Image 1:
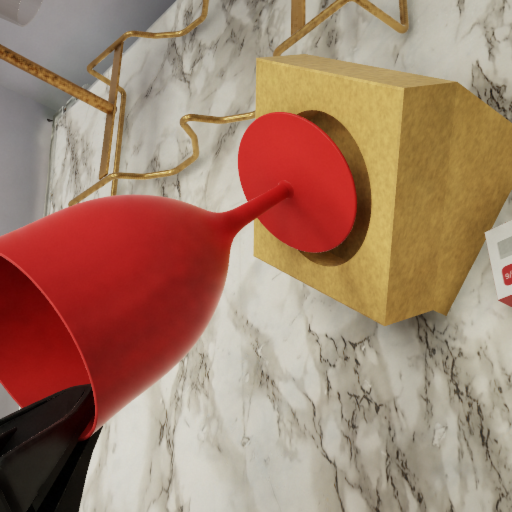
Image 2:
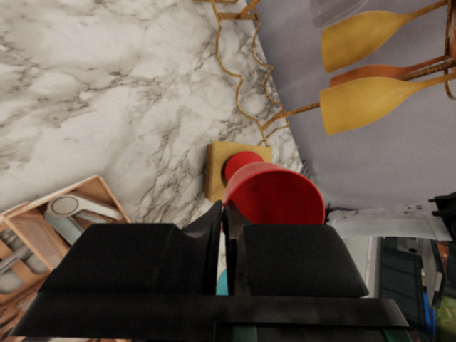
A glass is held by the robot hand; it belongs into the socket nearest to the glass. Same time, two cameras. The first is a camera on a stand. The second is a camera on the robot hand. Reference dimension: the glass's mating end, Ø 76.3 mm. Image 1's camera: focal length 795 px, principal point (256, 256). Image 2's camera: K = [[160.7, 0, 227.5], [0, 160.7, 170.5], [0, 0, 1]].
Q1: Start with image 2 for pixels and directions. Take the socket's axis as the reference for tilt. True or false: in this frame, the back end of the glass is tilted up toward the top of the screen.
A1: False

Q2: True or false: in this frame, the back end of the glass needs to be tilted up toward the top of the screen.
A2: True

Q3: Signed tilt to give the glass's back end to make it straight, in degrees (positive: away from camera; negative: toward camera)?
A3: +10.8°

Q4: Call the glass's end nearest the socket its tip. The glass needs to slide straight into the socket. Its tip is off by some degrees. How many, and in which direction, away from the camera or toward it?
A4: 10.8 degrees, away from the camera.

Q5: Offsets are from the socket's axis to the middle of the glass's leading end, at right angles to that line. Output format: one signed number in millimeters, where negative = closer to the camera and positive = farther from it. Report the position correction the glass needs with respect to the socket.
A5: -4

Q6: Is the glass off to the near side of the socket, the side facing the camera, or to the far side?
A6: far
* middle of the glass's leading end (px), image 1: (295, 183)
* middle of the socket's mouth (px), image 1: (317, 189)
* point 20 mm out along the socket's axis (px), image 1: (286, 195)
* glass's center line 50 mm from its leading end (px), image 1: (229, 223)
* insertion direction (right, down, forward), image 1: [0.82, -0.20, 0.54]
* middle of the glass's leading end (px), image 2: (245, 172)
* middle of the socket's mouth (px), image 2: (241, 174)
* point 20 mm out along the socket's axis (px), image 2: (245, 174)
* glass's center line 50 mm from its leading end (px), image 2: (250, 179)
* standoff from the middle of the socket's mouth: 11 mm
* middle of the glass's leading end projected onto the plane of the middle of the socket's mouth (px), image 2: (243, 172)
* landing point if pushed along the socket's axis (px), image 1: (312, 180)

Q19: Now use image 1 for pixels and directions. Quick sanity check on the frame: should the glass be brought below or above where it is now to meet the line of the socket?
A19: Below

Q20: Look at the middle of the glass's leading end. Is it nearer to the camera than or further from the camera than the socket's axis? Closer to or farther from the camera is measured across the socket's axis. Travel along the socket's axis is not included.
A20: further

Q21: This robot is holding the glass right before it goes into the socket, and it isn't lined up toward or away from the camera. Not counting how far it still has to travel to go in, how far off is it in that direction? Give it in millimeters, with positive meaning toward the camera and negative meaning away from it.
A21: -3 mm
